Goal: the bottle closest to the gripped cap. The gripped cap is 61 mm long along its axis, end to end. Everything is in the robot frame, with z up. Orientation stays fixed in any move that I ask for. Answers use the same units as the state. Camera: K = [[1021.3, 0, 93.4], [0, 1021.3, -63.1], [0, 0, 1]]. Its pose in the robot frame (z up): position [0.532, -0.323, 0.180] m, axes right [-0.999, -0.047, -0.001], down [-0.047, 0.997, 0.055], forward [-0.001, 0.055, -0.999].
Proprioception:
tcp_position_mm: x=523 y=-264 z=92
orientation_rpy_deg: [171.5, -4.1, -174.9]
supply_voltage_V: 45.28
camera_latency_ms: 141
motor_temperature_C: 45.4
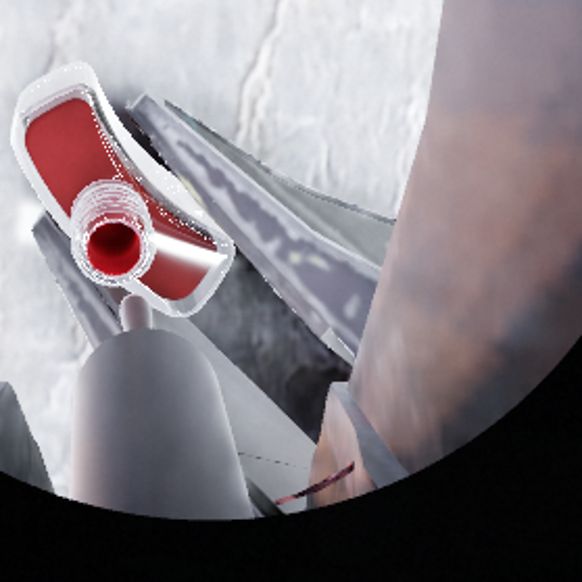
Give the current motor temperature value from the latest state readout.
45.4 C
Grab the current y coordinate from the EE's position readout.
-264 mm
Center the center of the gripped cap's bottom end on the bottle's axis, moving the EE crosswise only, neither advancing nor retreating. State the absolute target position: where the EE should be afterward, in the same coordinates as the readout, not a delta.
x=526 y=-267 z=92
